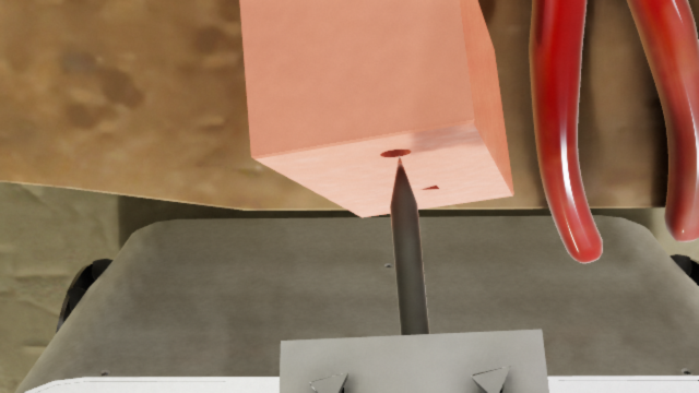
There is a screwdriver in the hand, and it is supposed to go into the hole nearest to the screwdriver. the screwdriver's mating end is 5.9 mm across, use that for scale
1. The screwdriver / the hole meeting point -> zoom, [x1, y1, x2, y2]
[310, 120, 490, 300]
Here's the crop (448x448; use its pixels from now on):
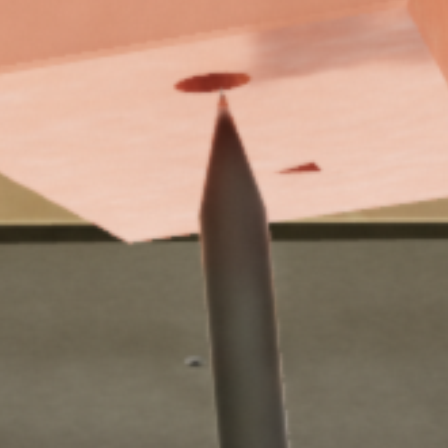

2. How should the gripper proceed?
Tilt the screwdriver's back end 9° away from the camera, pivoting on its leading end. Shift the screwdriver 0.7 mm left. Then push it straight in.

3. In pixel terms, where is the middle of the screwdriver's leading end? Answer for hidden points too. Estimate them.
(221, 86)

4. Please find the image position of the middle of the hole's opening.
(212, 82)

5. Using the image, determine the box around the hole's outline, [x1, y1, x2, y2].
[174, 72, 251, 92]

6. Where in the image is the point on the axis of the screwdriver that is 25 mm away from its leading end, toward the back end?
(246, 356)

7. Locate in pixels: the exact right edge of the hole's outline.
(251, 78)

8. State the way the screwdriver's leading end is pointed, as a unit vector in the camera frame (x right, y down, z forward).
[-0.07, -0.93, 0.35]

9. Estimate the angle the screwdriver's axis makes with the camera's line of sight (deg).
67°

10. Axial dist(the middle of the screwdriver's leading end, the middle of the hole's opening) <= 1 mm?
yes

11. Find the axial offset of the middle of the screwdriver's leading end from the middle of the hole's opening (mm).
0.4 mm

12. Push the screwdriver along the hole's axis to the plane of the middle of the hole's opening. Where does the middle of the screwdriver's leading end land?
(220, 82)

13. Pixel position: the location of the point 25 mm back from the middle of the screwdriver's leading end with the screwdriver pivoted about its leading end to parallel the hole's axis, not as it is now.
(252, 365)
